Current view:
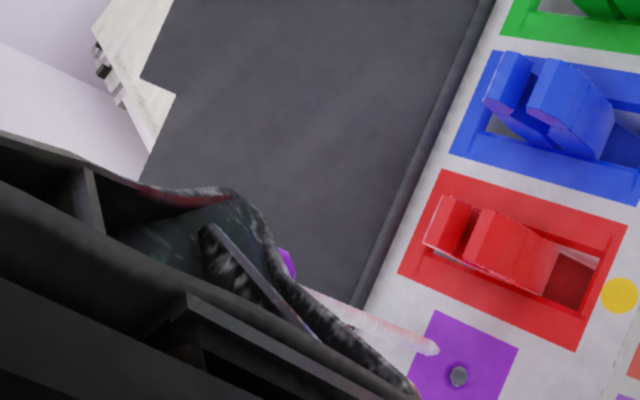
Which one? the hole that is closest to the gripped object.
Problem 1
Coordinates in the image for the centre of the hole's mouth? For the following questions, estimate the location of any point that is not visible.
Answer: (454, 375)
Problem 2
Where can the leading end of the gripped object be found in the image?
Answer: (436, 350)
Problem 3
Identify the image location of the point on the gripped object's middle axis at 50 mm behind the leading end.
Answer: (327, 305)
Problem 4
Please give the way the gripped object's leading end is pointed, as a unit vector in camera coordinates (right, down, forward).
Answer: [0.70, 0.37, 0.61]
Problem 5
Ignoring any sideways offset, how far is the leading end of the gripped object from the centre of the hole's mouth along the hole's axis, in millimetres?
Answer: 17.0 mm
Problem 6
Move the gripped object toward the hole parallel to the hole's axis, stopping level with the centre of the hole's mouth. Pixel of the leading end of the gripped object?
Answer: (462, 358)
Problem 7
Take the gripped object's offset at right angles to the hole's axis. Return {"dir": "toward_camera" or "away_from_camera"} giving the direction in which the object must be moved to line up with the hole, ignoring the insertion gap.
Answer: {"dir": "away_from_camera"}
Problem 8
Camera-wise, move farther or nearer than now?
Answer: Farther
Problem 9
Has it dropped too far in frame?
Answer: No
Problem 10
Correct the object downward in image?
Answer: Yes
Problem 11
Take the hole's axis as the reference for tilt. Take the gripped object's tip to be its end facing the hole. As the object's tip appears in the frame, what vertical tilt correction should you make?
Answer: Tip tilted up
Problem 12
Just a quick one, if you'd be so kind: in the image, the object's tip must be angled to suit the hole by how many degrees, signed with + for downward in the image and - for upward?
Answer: -4°
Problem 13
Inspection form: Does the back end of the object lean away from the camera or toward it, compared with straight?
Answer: The back end leans 8° away from the camera.
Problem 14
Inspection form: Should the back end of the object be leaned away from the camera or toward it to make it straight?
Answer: The back end should be leaned 8° toward the camera.
